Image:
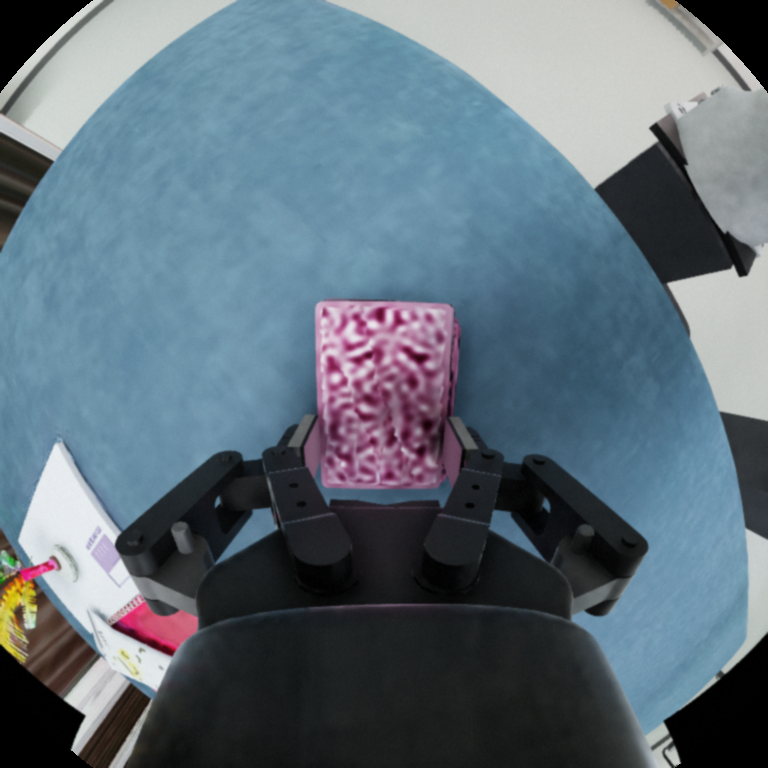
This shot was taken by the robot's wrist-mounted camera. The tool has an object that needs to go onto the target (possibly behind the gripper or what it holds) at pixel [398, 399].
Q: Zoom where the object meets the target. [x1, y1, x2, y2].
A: [230, 200, 550, 520]
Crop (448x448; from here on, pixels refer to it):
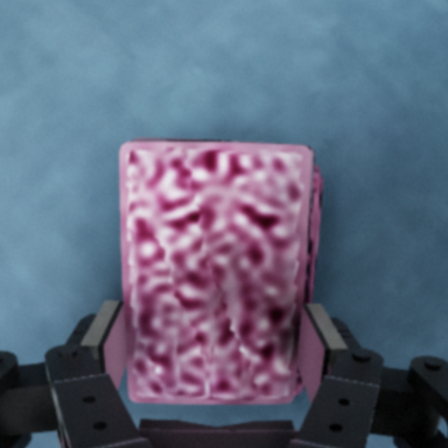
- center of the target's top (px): (235, 279)
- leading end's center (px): (216, 277)
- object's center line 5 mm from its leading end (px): (216, 282)
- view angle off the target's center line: 8°
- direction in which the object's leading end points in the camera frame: [-0.02, -0.24, 0.97]
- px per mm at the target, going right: 2.7
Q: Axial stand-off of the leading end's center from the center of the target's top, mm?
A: Unclear when looking along the axis: probably 8 to 26 mm. A look from the side would settle it.
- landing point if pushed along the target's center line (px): (216, 271)
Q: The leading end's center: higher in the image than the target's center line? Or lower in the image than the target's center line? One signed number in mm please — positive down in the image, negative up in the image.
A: -3
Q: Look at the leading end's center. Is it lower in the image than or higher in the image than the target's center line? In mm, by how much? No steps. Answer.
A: higher, 3 mm
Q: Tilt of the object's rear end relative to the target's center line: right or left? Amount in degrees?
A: right, 1°
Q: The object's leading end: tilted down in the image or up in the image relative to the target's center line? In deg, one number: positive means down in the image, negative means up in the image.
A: -9
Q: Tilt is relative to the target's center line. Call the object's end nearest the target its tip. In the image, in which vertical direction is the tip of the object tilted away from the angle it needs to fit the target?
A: Up
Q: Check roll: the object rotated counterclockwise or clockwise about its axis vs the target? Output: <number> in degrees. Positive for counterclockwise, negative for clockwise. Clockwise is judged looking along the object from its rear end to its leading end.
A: +1
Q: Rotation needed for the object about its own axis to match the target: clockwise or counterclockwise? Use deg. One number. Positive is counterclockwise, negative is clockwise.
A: -1
